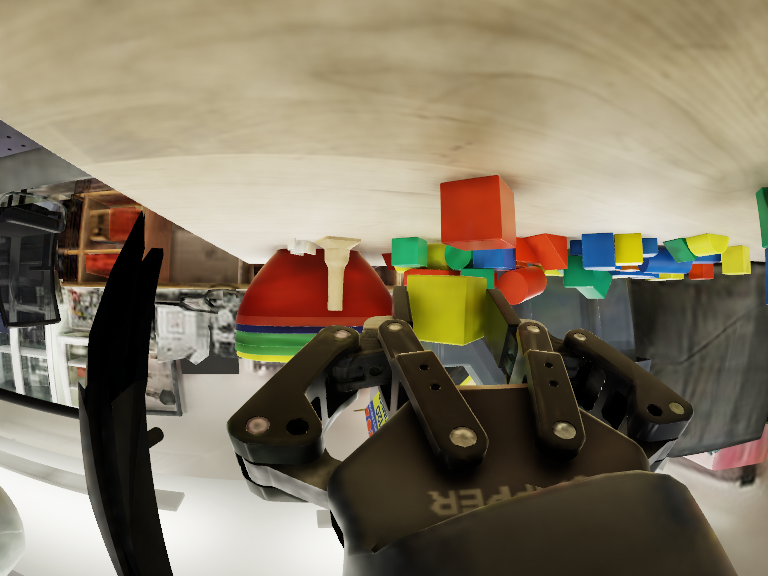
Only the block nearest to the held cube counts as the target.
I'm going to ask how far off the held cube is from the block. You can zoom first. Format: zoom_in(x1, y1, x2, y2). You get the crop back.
zoom_in(310, 160, 530, 380)
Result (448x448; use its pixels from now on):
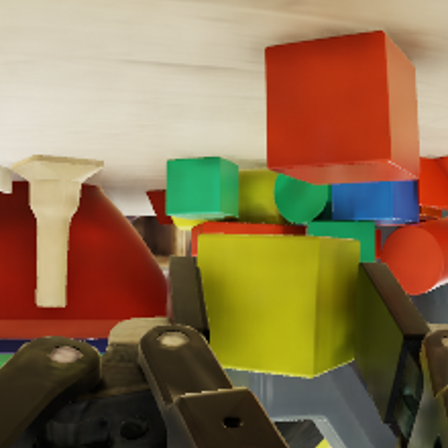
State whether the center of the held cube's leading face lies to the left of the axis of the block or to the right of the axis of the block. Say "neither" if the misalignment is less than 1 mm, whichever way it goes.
Left
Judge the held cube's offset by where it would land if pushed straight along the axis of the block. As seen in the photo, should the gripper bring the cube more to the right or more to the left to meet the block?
It should bring it more to the right.
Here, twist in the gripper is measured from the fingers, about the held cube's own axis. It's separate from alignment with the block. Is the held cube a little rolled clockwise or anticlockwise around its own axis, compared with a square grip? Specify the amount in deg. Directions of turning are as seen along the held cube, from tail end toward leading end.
Anticlockwise, 34 degrees
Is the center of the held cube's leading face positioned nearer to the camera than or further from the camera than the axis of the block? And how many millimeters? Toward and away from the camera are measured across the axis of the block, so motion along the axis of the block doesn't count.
Hard to tell from this view: somewhere between 13.0 mm nearer and 1.0 mm further. A closer look or another angle would help.
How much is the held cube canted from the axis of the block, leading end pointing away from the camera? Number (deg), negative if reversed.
-2
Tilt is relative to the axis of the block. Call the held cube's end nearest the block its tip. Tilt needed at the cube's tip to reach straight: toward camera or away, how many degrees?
Away, 2°
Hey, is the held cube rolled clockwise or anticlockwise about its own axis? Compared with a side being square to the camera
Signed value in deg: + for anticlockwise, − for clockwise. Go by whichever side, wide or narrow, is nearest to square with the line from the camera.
+23
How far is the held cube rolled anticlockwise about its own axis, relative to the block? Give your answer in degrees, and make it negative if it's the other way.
-1
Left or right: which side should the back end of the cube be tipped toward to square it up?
Right
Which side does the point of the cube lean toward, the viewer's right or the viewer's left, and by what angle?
The viewer's right, 2°
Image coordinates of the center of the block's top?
(347, 174)
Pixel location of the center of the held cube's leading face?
(282, 236)
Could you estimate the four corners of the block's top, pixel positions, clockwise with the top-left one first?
(265, 170), (391, 161), (421, 180), (313, 185)
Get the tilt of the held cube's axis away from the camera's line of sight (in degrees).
89 degrees
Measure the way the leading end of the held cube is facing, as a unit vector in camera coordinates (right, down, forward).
[0.03, -1.00, -0.02]
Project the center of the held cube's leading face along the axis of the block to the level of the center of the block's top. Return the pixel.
(282, 172)
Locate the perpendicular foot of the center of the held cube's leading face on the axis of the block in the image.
(348, 237)
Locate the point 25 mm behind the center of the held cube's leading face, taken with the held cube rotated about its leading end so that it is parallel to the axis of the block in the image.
(282, 345)
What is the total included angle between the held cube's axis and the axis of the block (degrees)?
3 degrees
